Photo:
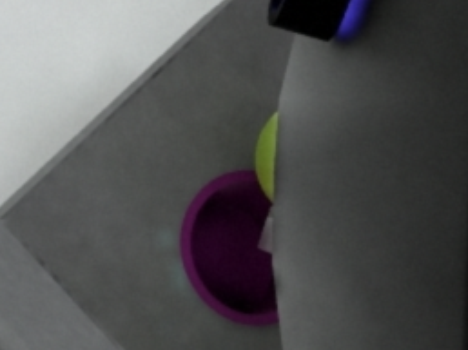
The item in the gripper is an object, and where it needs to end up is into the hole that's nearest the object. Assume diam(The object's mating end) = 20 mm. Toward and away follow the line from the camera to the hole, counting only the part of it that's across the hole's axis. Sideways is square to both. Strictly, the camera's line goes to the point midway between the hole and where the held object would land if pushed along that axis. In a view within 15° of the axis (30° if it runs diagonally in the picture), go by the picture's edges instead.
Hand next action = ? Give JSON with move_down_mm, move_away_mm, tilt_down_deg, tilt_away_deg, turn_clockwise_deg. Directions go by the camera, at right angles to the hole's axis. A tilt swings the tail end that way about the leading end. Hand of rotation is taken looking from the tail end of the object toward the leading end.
{"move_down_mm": 8.6, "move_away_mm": -12.3, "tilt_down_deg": -7, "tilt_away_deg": 22, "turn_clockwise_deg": 0}
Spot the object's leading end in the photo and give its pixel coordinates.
[317, 158]
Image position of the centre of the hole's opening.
[253, 247]
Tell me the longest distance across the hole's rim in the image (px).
135
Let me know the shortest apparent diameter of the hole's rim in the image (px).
121
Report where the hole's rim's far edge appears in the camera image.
[307, 222]
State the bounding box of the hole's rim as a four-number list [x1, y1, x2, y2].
[190, 180, 313, 314]
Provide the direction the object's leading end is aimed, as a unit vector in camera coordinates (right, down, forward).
[-0.03, -0.08, 1.00]
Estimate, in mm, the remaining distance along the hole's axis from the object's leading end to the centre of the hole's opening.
7.9 mm
